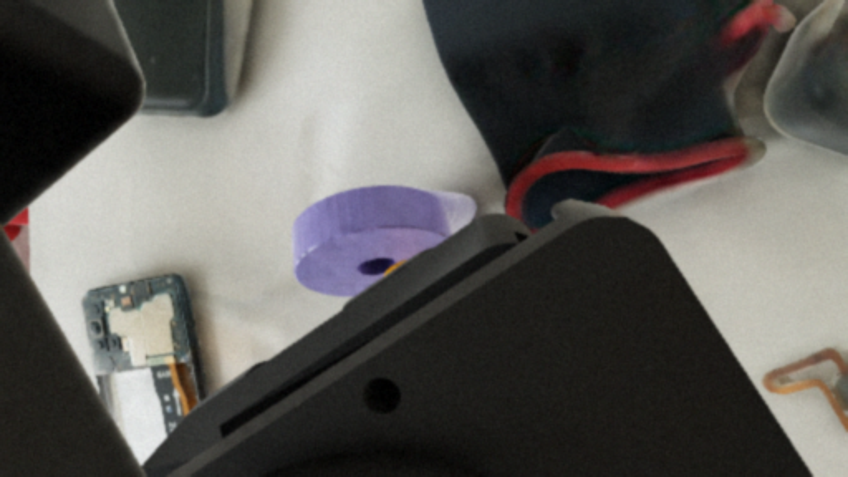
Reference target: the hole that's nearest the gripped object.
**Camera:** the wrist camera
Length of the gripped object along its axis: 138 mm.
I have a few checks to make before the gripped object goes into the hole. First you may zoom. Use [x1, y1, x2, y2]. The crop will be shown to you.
[330, 190, 500, 360]
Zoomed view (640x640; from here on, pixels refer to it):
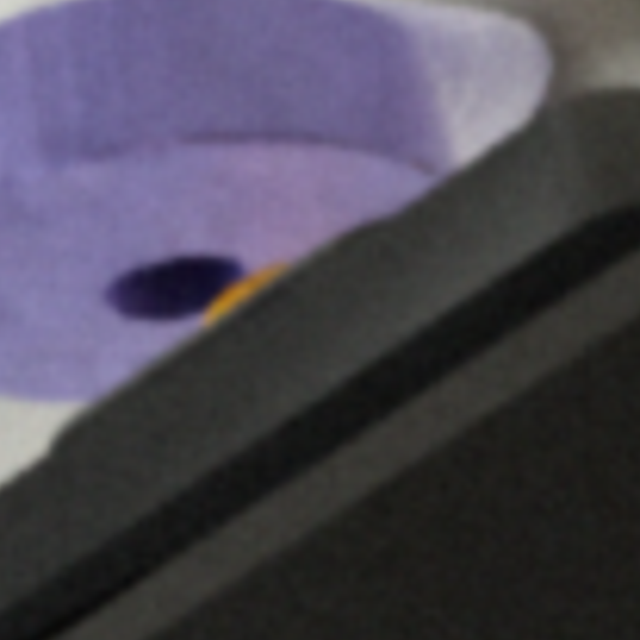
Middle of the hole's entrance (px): (179, 289)
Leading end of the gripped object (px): (256, 292)
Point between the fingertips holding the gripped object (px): (393, 537)
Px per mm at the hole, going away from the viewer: 4.5
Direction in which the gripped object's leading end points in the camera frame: [-0.44, -0.80, 0.41]
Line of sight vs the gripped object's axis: 67°
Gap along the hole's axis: 3 mm
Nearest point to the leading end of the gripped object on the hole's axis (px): (183, 319)
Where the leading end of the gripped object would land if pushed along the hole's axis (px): (251, 261)
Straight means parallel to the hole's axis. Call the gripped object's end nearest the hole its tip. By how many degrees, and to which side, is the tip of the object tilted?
16° to the left
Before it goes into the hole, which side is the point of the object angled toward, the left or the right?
It's angled toward the left.
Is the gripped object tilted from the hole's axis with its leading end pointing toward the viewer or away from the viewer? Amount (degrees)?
Away, 1°
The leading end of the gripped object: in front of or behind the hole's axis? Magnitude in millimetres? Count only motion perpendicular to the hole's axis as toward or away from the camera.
In front, 3 mm
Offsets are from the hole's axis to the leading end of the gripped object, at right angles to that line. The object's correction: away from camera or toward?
Away from the camera.
